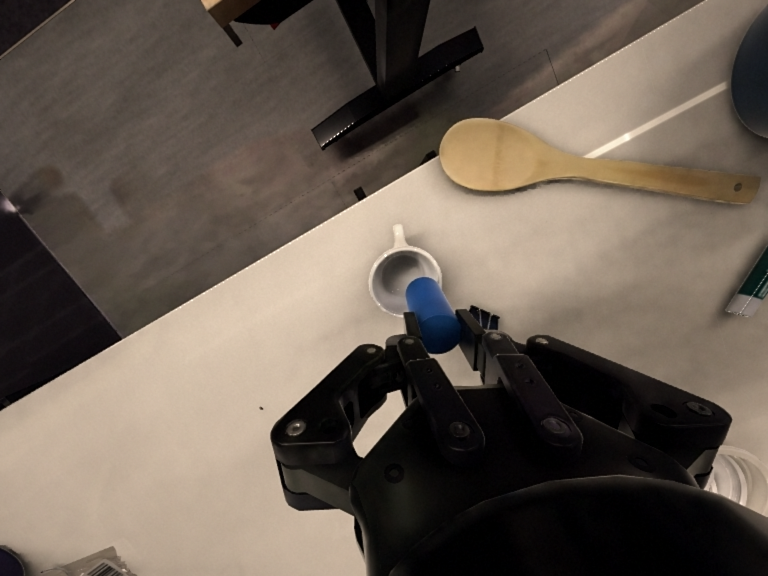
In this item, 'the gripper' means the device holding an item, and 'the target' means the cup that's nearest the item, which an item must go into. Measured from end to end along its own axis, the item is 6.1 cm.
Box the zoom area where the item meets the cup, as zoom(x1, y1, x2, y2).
zoom(350, 210, 500, 360)
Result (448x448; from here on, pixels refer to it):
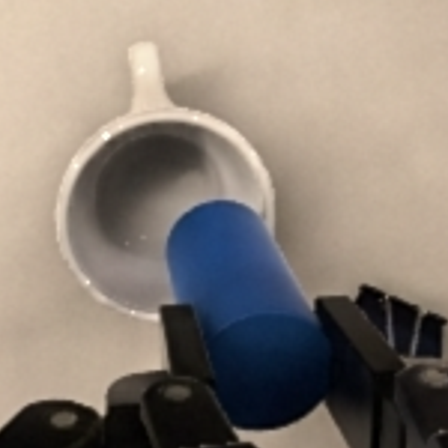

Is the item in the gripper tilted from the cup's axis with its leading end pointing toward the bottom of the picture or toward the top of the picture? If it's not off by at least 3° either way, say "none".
Up

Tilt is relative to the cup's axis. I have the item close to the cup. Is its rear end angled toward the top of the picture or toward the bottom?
Bottom

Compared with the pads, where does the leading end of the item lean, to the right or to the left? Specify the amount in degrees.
0°

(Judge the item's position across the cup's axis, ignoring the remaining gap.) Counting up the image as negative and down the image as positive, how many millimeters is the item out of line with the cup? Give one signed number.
+5.8 mm

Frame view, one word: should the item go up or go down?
up

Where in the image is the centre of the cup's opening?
[167, 222]

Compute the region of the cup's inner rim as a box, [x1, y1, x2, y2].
[68, 122, 266, 315]

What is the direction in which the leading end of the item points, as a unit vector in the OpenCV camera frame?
[-0.02, -0.40, 0.92]

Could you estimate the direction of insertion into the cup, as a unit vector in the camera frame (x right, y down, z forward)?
[0.00, -0.23, 0.97]

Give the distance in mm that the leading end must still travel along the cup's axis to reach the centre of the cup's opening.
Can't tell exactly when looking along the axis: roughly 0 to 24 mm. A side view would help.

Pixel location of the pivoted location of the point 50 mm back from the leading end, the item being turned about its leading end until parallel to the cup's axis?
[252, 306]

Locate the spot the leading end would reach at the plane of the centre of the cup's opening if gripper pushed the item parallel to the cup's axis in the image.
[214, 241]
